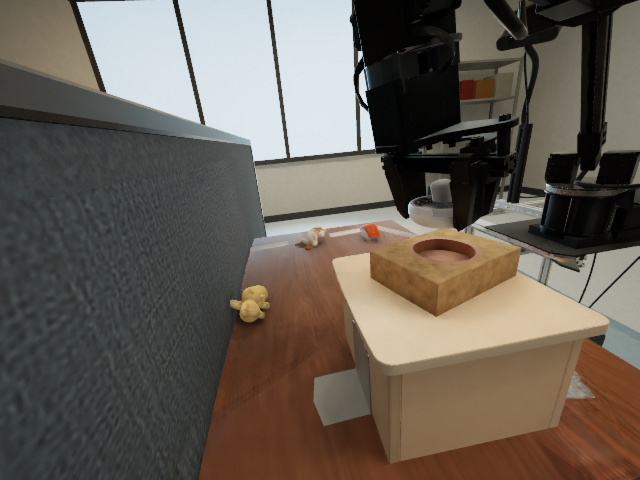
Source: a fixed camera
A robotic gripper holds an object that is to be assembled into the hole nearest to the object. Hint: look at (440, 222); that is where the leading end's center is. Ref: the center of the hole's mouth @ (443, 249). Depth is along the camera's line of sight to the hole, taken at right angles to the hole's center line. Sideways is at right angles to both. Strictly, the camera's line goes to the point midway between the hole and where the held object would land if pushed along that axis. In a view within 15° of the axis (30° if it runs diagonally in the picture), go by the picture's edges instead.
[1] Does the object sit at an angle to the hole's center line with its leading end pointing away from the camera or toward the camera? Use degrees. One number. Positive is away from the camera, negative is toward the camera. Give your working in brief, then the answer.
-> If it were straight, the object would be seen about 73° from end-on
It's seen about 72° from end-on
Its top leans 73 - 72 = 1° toward the camera, so its leading end points away from the camera
Final answer: 1

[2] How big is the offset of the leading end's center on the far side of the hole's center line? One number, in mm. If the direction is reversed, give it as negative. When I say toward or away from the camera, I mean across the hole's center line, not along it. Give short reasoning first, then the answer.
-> Leading end at (440, 222), hole at (443, 249)
Gap along the axis ≈ 27.6 mm
Pushed straight in, it lands at (438, 255)
Its miss has a component of 7.1 px toward the camera
Scale that way ≈ 0.48 px/mm
Offset = 7.1 / 0.48 = 14.8 mm
Final answer: -14.8

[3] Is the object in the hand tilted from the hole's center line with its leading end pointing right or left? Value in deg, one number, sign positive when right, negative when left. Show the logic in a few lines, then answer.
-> Leading end at (440, 222)
30 mm back along its center line: (442, 183)
If it were straight, that would be at (443, 183)
The difference has a component of 0.7 px left
At about 1.53 px/mm, that's 0.7 / 1.53 = 0.5 mm
Its top leans asin(0.5 / 30) = 1° that way, so its leading end points right
Final answer: 1
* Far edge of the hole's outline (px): (443, 239)
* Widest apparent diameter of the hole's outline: 63 px
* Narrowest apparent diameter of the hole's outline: 22 px
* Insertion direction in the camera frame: [0.09, 0.93, 0.35]
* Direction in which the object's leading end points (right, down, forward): [0.11, 0.93, 0.35]
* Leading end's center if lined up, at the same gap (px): (445, 217)
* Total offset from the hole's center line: 15.3 mm
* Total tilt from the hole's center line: 1 degree
